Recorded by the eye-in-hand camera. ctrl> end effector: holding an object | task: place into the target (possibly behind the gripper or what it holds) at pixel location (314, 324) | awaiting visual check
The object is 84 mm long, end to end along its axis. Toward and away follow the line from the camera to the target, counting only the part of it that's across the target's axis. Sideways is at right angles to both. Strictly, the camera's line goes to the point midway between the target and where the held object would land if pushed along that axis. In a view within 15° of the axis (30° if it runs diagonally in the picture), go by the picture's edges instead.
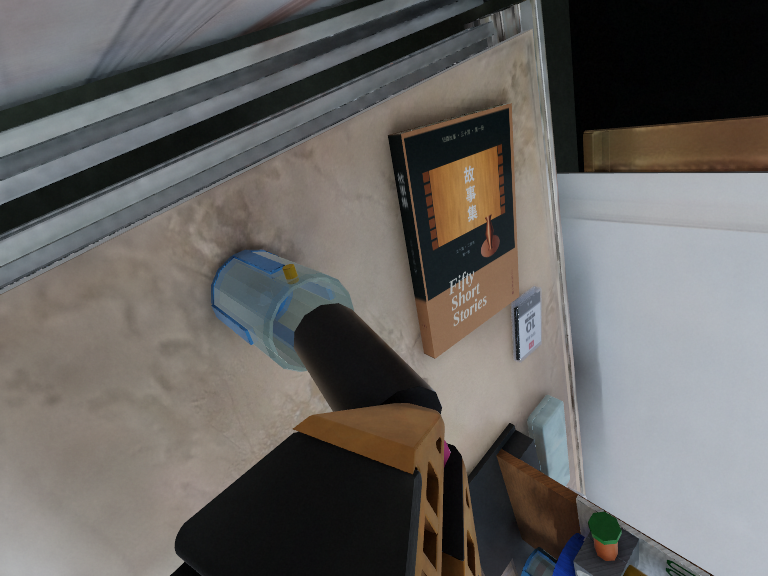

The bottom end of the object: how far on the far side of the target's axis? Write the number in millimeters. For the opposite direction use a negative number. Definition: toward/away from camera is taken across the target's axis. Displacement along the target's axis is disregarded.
-3
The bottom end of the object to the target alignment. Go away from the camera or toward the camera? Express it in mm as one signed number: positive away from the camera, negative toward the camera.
+3
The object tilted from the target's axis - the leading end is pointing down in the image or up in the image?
up
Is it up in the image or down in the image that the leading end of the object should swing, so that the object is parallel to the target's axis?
down
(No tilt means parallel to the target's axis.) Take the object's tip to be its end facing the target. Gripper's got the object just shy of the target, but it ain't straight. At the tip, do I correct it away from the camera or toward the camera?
Toward
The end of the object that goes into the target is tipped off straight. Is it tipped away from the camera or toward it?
away
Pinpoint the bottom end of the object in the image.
(327, 334)
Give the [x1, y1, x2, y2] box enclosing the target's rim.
[272, 281, 351, 367]
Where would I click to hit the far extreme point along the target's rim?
(344, 341)
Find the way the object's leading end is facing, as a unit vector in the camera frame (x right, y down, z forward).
[-0.48, -0.37, 0.80]
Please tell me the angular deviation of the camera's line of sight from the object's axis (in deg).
36.2°
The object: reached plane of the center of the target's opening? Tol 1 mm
no
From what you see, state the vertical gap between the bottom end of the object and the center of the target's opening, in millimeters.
17 mm
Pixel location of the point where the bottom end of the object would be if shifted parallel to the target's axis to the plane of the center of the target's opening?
(308, 324)
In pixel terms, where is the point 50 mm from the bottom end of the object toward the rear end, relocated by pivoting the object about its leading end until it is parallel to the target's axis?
(399, 375)
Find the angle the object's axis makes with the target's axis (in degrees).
13.2°
